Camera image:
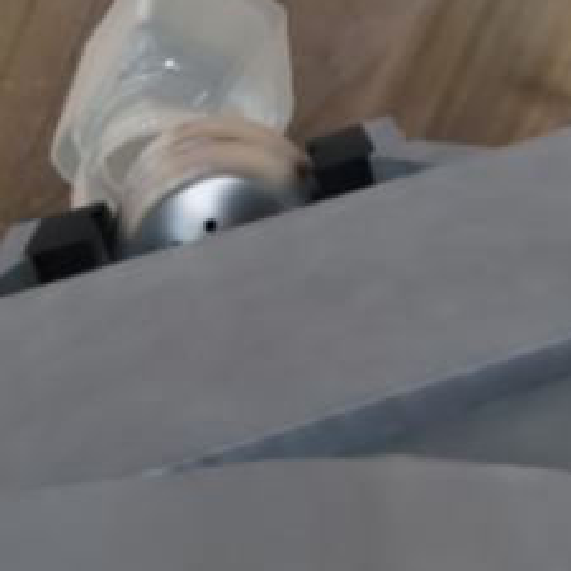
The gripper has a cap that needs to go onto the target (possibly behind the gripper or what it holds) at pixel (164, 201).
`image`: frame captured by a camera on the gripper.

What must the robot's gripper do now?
Swing the cap's rear end 7.3 degrees to the far side, pivoting on its leading end. Move the cap 9 mm left and 1 mm to the far side. Then push it straight on.
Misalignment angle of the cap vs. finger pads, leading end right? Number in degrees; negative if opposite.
-0.4
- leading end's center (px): (220, 212)
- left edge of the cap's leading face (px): (118, 209)
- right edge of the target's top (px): (255, 204)
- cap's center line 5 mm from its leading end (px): (220, 224)
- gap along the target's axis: 5 mm
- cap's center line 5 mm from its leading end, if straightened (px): (220, 228)
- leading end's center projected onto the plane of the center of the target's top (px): (220, 198)
